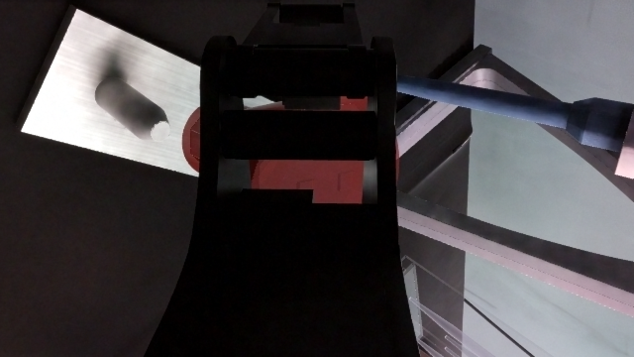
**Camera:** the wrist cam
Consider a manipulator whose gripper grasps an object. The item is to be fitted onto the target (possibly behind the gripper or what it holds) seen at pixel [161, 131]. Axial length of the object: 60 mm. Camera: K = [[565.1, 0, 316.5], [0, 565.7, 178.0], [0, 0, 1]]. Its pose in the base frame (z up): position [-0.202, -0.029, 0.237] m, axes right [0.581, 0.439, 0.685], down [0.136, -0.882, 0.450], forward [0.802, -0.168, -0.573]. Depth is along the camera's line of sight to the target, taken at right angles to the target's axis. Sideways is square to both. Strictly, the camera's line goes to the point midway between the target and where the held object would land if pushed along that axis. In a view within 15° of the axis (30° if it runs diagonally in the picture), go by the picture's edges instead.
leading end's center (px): (217, 138)
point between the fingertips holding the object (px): (315, 178)
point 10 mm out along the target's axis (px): (176, 143)
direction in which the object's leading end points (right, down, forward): [-0.63, -0.27, 0.73]
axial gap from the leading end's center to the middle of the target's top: 24.9 mm
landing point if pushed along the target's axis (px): (177, 110)
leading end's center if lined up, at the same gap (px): (200, 161)
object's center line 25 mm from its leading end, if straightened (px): (263, 170)
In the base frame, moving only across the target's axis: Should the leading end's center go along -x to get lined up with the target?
yes
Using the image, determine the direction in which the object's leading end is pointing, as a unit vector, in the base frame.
[0.18, -0.16, -0.97]
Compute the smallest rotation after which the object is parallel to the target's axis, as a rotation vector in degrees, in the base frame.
[9, 10, 0]
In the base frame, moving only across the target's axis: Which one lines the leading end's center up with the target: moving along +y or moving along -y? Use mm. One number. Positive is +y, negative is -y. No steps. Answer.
-9.4
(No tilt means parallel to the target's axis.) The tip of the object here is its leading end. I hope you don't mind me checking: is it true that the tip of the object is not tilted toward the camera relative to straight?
Yes
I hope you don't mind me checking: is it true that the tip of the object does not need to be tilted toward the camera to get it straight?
No
